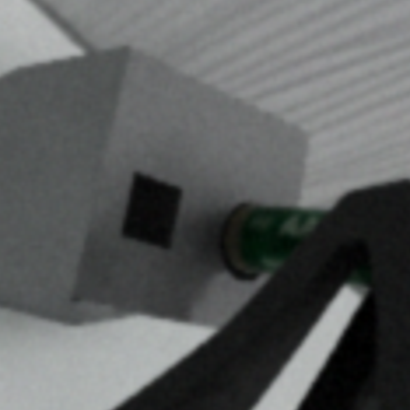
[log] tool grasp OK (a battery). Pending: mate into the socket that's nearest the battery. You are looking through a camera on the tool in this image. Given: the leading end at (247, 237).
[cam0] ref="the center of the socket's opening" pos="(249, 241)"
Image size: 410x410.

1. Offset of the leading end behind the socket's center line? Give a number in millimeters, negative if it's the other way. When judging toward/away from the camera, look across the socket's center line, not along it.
-5.7
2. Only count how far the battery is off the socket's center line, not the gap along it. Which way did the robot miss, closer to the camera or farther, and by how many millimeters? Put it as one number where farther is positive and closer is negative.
-5.7 mm
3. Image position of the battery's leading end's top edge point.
(250, 204)
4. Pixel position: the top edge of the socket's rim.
(252, 201)
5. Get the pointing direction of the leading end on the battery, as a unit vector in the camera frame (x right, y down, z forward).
[-0.66, 0.14, 0.74]
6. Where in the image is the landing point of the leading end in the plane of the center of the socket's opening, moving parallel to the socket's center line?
(231, 236)
